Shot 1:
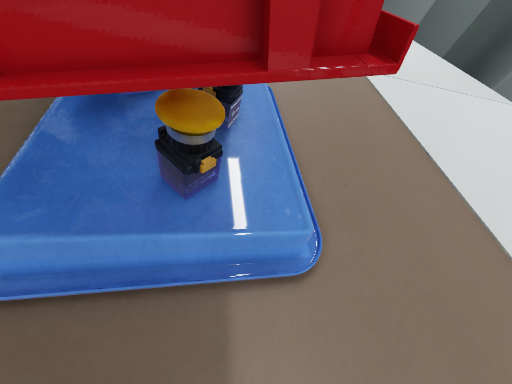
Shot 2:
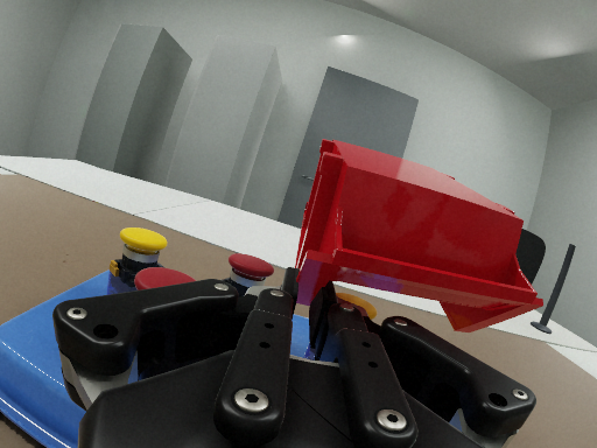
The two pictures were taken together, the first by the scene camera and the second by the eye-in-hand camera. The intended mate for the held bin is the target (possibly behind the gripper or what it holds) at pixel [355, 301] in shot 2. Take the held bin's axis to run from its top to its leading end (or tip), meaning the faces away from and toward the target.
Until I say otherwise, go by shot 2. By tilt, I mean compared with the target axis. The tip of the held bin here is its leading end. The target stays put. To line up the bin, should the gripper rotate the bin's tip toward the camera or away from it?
Rotate the tip 14° toward the camera.

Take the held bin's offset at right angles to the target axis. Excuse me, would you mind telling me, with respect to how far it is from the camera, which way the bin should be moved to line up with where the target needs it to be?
Farther from the camera

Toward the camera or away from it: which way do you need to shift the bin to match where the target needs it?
Away
